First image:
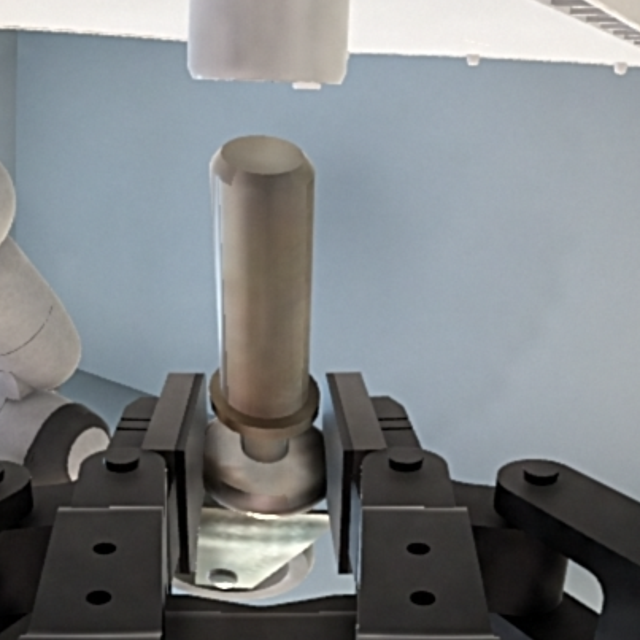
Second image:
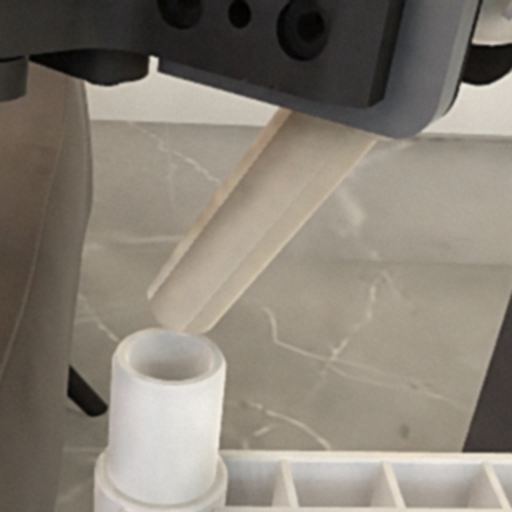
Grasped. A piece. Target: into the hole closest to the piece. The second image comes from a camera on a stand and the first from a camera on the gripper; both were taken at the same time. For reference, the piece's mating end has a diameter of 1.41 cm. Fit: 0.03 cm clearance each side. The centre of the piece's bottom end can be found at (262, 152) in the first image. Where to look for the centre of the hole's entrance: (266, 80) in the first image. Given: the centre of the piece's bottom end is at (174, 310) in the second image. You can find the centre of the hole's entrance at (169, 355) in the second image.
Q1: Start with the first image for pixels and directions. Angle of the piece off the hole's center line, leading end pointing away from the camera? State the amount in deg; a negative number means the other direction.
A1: -29
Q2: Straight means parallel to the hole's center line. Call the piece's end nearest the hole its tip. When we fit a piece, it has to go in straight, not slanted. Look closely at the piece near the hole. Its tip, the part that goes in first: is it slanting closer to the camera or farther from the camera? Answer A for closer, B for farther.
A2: A
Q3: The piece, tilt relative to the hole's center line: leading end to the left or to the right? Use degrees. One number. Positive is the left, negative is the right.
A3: 0
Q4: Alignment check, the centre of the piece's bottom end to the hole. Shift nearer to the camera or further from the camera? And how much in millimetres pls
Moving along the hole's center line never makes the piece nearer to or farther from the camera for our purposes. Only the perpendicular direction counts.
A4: nearer, 0.4 mm
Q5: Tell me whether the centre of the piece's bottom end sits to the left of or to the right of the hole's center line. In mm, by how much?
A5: left, 0.2 mm
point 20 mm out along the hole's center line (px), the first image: (260, 235)
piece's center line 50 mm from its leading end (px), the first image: (254, 401)
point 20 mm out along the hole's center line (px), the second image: (177, 251)
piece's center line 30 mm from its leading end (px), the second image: (269, 185)
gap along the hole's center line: 9.2 mm
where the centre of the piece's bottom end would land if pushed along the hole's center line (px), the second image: (171, 356)
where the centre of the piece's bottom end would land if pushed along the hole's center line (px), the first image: (265, 80)
